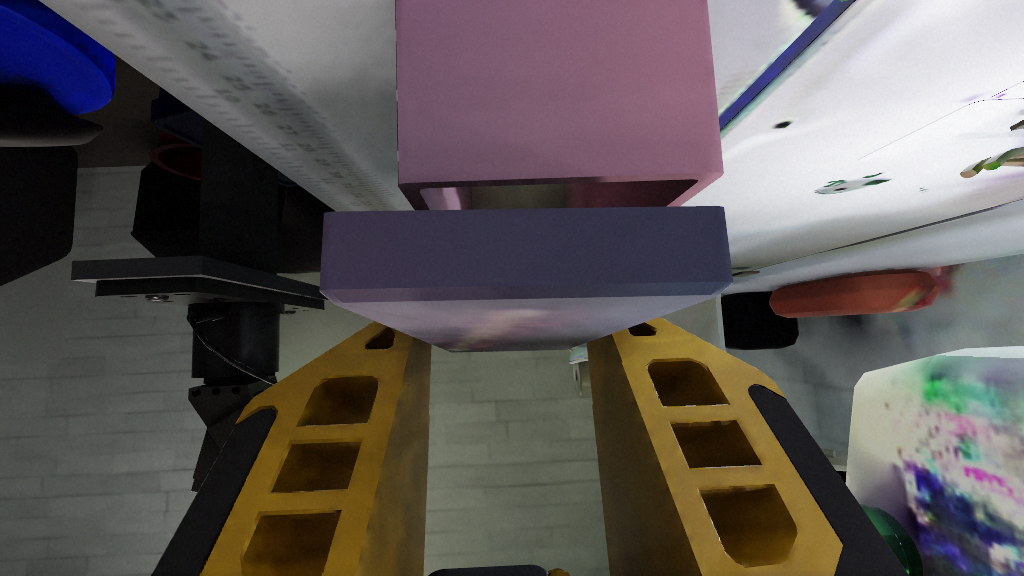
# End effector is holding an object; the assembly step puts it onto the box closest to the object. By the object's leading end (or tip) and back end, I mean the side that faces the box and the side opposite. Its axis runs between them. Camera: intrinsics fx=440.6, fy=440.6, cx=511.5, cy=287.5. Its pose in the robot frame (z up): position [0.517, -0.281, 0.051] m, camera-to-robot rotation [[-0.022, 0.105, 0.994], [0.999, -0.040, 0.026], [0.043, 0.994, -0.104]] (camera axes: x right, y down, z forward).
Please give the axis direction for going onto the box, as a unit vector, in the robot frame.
[0.00, 0.00, -1.00]

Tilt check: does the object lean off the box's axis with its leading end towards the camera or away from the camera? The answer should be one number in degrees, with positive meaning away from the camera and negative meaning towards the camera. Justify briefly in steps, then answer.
If it were straight, the object would be seen about 85° from end-on
It's seen about 81° from end-on
Its back end leans 85 - 81 = 4° towards the camera, so its leading end points away from the camera
Final answer: 4

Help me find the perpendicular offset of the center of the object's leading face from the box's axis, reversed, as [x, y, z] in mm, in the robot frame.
[2.0, 4.3, 0.0]

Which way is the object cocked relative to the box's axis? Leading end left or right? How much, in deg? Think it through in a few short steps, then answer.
Leading end at [512, 298]
10 mm back along its center line: [514, 349]
If it were straight, that would be at [514, 349]
The difference has a component of 0.8 px left
At about 5.14 px/mm, that's 0.8 / 5.14 = 0.2 mm
Its back end leans asin(0.2 / 10) = 1° that way, so its leading end points right
Final answer: 1° right

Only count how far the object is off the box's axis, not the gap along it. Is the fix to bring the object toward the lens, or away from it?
Away from the lens, 2.2 mm.

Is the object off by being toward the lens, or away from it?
Toward the lens, 2.2 mm.

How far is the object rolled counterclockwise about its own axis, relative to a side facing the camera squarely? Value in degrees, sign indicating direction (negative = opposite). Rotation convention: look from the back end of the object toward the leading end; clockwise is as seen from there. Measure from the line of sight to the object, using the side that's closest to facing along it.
-2

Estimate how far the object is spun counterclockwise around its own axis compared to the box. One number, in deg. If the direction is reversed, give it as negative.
0

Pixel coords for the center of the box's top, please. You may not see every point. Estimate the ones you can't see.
[531, 258]

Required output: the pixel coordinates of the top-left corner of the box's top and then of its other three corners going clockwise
[390, 182], [733, 170], [575, 282], [467, 286]

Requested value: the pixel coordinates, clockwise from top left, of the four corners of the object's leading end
[319, 211], [728, 205], [567, 323], [448, 326]

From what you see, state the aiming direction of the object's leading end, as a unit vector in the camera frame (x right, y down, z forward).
[-0.03, -0.98, 0.19]

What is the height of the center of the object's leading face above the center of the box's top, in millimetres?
8.2

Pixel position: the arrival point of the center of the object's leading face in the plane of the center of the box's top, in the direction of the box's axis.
[510, 257]

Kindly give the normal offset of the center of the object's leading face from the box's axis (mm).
4.8
